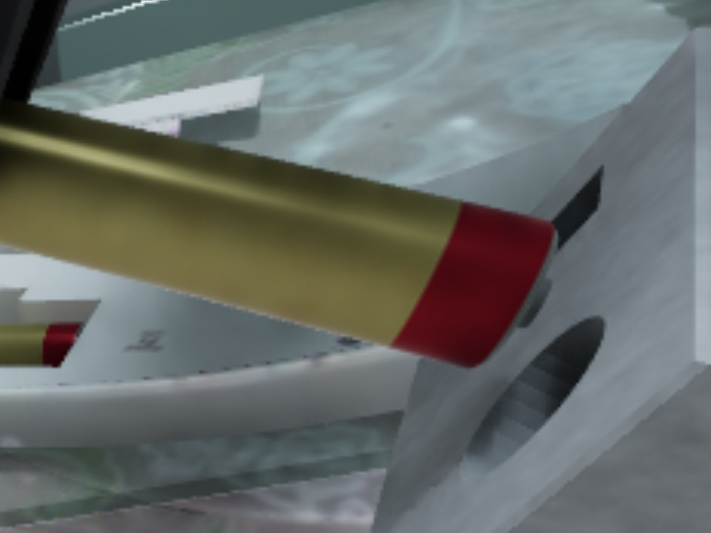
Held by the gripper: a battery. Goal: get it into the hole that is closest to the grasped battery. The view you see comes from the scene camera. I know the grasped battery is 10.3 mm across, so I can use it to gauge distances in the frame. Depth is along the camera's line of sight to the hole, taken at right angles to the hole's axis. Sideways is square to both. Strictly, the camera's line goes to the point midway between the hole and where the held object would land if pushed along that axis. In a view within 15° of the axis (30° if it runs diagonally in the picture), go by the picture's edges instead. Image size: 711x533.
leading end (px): (537,304)
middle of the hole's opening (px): (527,401)
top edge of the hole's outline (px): (600,316)
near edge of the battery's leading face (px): (551,309)
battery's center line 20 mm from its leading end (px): (252,234)
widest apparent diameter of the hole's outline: 213 px
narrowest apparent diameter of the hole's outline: 52 px
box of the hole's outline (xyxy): [459, 316, 605, 480]
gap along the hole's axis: 3.1 mm
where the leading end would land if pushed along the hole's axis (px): (578,324)
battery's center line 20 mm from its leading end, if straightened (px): (281,180)
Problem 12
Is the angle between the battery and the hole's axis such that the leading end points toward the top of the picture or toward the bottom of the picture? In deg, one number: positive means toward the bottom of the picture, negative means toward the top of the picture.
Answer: -11.2
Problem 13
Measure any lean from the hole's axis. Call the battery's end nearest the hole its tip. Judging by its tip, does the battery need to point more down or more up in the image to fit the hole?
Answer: down
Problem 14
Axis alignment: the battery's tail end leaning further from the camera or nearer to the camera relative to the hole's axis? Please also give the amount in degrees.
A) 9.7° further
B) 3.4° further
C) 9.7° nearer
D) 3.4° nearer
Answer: B
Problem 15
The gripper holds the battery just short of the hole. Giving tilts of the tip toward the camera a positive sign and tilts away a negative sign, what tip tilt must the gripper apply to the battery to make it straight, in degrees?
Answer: -3.4°
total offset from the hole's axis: 6.1 mm
